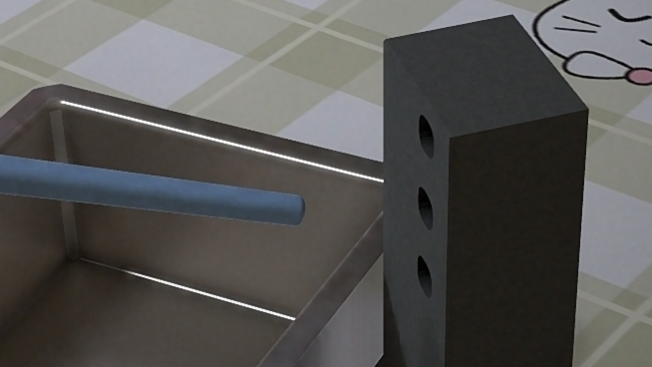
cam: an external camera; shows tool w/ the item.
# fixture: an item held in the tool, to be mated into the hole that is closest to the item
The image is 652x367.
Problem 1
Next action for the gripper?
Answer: Tilt the item's back end 18.5° down in the image, pivoting on its leading end. Move the item 3.9 mm down in the image. Then slide it straight in.
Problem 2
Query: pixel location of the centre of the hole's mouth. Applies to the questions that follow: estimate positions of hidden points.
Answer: (425, 208)
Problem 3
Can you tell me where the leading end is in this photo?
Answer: (303, 211)
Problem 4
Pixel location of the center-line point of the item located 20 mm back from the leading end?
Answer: (189, 197)
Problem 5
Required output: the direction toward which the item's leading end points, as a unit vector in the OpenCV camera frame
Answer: [0.98, 0.13, 0.18]
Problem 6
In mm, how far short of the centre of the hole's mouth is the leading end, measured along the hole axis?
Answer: 21.5 mm
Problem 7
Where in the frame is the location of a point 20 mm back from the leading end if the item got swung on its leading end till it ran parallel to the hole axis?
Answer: (191, 235)
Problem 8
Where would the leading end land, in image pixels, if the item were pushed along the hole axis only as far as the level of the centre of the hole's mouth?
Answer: (421, 186)
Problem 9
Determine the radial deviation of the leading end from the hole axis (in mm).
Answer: 3.9 mm
